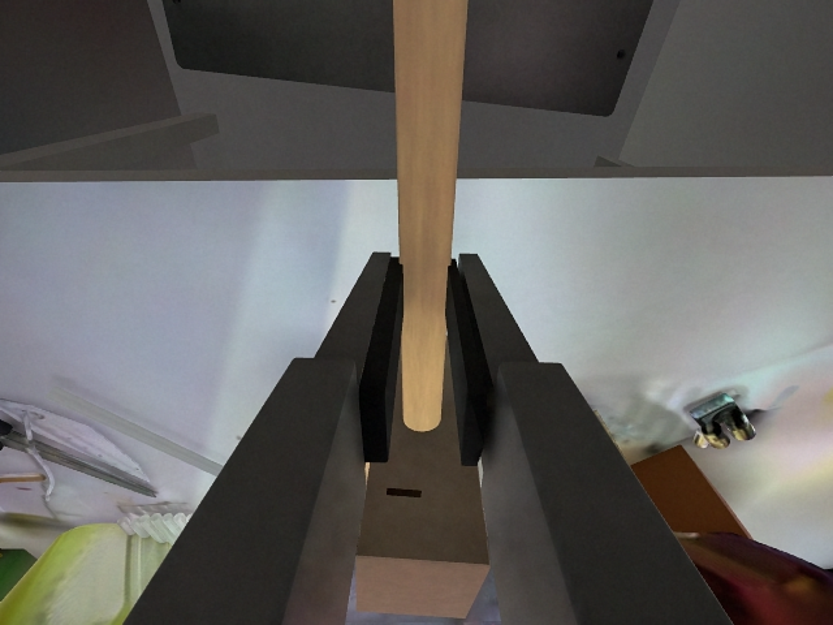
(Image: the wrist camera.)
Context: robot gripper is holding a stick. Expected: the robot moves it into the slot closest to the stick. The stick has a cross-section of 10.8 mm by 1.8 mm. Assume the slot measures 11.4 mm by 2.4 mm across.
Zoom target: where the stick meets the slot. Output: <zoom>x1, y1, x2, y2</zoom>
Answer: <zoom>300, 270, 540, 510</zoom>
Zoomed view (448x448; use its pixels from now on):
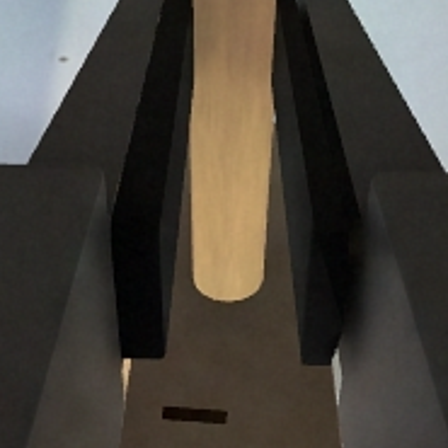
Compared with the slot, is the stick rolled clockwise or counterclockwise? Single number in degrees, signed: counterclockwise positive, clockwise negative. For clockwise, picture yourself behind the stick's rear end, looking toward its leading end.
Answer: 0
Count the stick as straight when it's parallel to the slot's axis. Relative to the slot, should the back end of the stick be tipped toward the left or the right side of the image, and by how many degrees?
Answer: Toward the right side, 5 degrees
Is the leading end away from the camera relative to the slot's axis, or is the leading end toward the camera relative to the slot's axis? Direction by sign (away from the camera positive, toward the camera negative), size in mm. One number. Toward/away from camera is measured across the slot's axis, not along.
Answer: 5.3
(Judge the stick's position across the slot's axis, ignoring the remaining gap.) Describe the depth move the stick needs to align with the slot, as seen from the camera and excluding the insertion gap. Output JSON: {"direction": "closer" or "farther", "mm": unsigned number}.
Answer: {"direction": "closer", "mm": 5.3}
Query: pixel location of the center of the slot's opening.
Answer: (194, 415)
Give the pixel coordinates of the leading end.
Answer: (227, 297)
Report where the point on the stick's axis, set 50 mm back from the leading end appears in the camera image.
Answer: (233, 23)
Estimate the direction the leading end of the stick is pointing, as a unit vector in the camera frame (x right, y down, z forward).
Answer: [-0.01, 0.83, 0.56]
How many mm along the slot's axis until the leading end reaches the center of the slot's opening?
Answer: 26.1 mm
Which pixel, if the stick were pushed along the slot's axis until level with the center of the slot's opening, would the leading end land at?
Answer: (213, 389)
